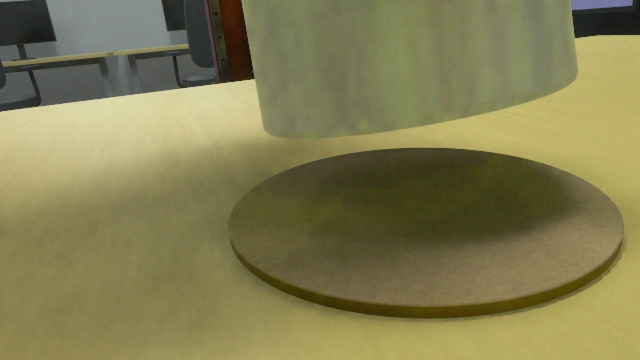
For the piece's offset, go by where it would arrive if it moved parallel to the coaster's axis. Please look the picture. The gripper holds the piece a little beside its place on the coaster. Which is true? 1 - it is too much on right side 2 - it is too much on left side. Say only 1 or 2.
1
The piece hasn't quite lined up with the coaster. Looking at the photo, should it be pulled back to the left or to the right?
It should be pulled back to the left.
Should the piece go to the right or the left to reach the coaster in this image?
The left
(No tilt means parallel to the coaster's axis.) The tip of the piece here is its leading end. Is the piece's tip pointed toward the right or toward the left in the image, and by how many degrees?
Toward the right, 6.9°
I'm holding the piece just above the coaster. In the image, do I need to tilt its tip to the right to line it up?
No
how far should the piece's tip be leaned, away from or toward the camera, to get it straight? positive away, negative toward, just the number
+3.4°
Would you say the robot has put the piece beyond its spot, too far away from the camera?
Yes
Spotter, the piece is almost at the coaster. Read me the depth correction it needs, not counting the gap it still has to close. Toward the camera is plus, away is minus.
+15 mm
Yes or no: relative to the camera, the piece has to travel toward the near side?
Yes
